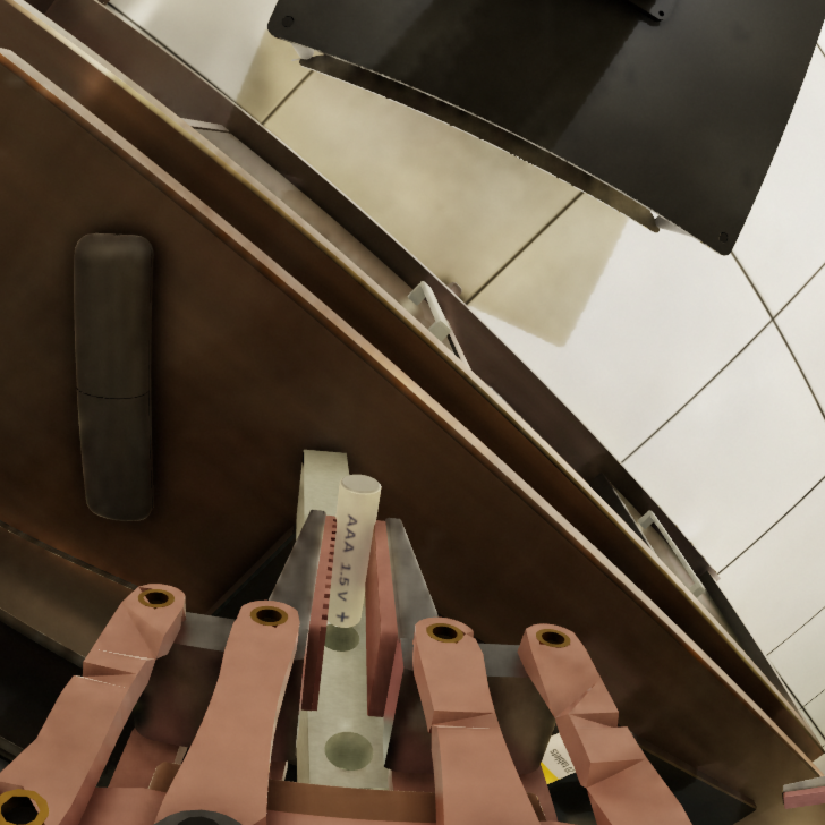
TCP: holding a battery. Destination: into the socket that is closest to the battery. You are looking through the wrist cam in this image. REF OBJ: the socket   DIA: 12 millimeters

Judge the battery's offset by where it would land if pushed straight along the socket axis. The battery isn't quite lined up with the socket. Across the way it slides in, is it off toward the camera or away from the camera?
toward

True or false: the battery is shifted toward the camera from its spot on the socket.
True

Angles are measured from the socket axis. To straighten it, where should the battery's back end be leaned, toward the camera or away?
It should be leaned toward the camera.
